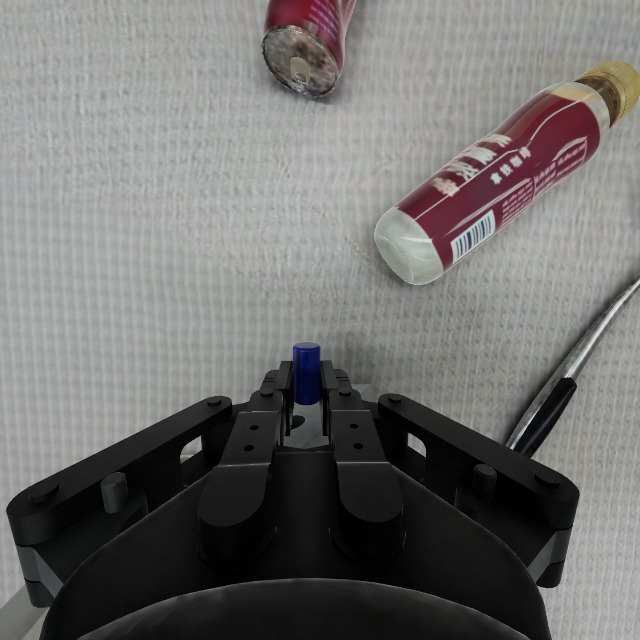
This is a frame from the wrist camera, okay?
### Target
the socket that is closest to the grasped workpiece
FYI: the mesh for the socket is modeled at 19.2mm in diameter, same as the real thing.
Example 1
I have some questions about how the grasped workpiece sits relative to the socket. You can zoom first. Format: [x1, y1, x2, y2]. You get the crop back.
[250, 310, 380, 440]
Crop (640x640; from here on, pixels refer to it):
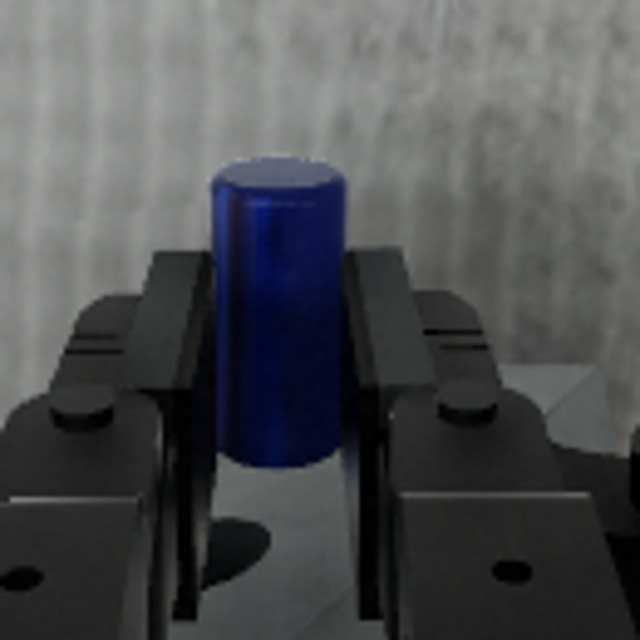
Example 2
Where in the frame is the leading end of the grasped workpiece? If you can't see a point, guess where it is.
[278, 439]
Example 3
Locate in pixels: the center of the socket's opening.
[187, 556]
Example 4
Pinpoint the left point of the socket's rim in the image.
[103, 578]
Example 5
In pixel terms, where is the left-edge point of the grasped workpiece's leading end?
[214, 444]
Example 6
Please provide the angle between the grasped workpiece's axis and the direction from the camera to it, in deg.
63.5
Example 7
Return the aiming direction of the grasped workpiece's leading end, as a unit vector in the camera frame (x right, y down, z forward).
[-0.01, 0.98, 0.19]
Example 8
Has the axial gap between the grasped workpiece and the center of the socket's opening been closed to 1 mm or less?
No
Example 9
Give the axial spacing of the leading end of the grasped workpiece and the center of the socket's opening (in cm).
1.3
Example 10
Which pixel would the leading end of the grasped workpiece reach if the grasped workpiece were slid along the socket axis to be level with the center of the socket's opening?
[301, 554]
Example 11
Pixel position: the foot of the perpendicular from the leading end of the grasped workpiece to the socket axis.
[164, 445]
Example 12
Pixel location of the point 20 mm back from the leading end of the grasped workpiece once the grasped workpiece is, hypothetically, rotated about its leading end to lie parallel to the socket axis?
[242, 262]
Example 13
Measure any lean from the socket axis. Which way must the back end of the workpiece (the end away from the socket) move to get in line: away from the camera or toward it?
Away from the camera
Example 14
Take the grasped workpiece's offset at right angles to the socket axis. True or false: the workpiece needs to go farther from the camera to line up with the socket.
True
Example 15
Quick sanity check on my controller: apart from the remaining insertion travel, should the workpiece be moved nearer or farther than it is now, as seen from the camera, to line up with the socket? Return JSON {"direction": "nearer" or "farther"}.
{"direction": "farther"}
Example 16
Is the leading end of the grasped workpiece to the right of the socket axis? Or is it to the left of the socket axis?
Right
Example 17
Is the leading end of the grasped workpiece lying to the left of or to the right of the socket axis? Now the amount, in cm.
1.2 cm right
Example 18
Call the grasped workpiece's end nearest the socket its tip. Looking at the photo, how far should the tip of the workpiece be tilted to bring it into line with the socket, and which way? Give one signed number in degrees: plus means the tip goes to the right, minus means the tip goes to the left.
10.3°
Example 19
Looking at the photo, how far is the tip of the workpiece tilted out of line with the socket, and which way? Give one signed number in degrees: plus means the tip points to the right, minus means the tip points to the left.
-10.3°
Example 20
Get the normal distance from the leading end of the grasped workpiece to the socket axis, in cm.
1.4
